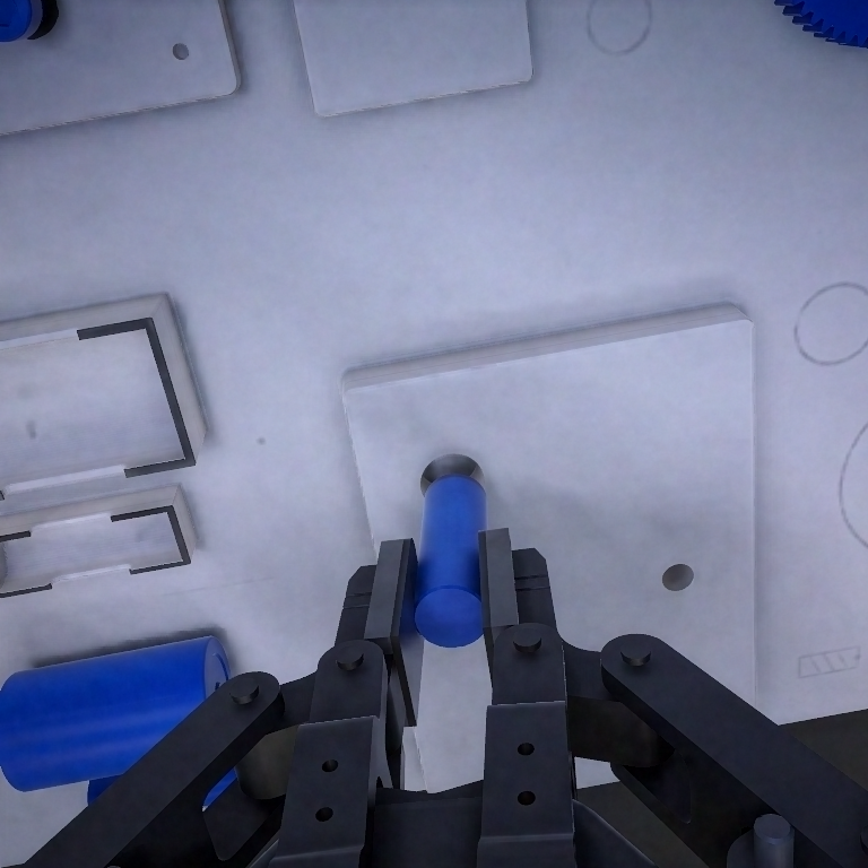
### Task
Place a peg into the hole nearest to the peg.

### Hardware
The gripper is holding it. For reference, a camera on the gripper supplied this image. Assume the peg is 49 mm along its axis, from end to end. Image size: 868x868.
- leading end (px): (455,500)
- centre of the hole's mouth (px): (452,482)
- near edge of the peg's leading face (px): (449,473)
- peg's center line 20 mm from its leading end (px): (454,542)
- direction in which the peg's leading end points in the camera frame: [0.04, -0.43, 0.90]
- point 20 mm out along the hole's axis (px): (461,521)
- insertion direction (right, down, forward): [-0.09, -0.43, 0.90]
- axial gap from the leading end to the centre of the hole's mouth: 9.3 mm
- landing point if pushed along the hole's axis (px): (451,483)
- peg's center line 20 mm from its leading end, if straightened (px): (464,542)

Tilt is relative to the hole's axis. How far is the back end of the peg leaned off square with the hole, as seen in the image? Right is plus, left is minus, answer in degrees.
-7.2°

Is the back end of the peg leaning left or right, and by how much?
Left, 7.2°
